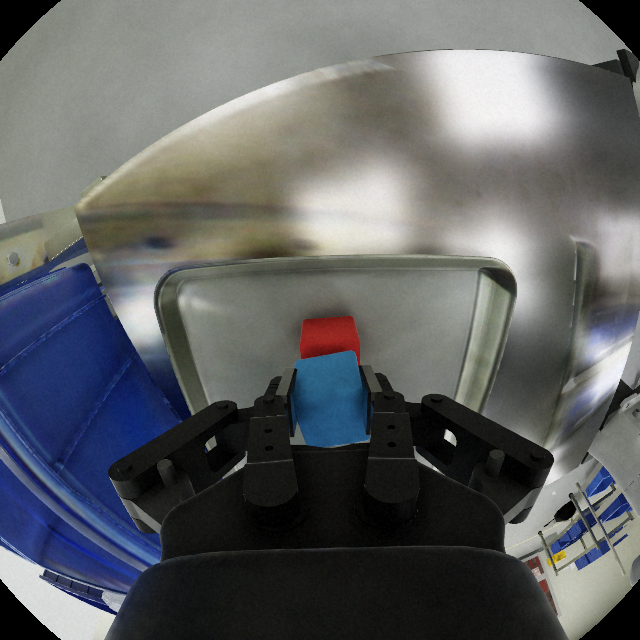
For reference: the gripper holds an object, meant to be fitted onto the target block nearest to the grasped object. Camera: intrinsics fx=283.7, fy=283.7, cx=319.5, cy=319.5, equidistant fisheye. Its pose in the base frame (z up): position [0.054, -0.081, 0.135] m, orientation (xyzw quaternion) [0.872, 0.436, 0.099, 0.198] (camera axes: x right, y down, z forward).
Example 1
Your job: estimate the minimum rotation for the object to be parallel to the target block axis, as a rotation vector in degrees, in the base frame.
[0, 1, 0]
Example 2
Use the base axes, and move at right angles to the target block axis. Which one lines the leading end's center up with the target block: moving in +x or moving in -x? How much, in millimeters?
+x, 0.6 mm
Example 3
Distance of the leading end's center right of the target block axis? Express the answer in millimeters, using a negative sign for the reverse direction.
-0.8
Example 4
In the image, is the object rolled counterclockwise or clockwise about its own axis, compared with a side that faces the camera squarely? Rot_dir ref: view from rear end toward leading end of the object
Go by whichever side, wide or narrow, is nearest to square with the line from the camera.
counterclockwise
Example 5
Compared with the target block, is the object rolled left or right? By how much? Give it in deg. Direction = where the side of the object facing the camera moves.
left, 8 deg
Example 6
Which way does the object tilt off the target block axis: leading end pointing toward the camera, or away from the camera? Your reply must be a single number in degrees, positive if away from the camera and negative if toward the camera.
1
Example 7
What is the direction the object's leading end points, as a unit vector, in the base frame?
[0.02, -0.01, -1.00]
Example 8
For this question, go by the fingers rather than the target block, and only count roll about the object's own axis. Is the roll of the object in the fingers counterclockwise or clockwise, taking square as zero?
counterclockwise
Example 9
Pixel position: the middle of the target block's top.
(331, 370)
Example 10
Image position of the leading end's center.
(330, 380)
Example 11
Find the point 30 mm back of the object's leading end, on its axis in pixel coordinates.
(332, 415)
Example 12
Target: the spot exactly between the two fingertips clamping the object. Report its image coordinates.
(328, 387)
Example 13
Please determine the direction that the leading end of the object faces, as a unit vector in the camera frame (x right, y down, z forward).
[0.01, -0.41, 0.91]
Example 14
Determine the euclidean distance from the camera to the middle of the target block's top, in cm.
17.6 cm
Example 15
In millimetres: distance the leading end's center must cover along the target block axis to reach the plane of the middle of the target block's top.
10.1 mm
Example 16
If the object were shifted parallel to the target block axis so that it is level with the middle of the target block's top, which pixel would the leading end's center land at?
(330, 370)
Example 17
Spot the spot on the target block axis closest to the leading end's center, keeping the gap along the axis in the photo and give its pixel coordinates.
(332, 380)
